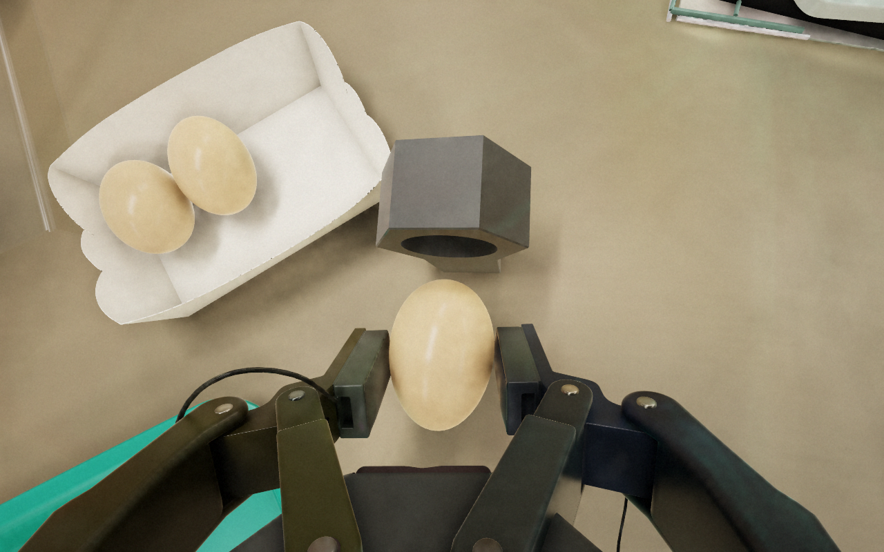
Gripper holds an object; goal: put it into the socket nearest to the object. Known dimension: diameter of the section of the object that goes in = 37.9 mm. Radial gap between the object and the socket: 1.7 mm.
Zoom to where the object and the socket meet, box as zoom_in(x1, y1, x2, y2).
zoom_in(290, 150, 630, 490)
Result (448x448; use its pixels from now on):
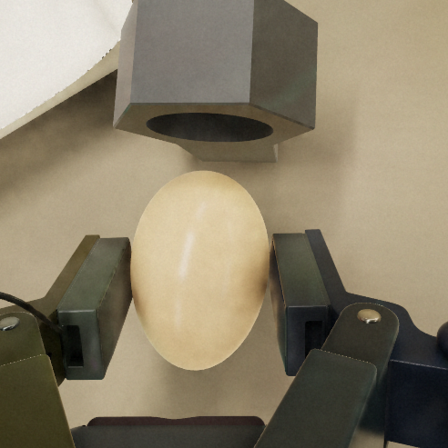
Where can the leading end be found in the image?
(207, 172)
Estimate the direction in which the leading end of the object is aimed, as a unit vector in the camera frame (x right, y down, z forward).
[0.08, -0.96, 0.26]
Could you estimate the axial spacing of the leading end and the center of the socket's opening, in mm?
14.2
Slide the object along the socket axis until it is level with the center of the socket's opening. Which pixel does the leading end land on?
(209, 129)
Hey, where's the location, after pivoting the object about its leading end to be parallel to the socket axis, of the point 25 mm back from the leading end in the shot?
(202, 250)
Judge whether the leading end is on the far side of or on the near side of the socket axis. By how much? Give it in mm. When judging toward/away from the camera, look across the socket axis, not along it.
0.5 mm to the far side
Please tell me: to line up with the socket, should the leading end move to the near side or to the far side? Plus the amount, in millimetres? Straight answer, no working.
0.5 mm to the near side
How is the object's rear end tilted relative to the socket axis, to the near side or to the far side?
near side
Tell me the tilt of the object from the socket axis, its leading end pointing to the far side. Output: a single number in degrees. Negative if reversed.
+6.5
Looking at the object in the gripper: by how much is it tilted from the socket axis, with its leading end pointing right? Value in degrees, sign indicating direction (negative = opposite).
+1.2
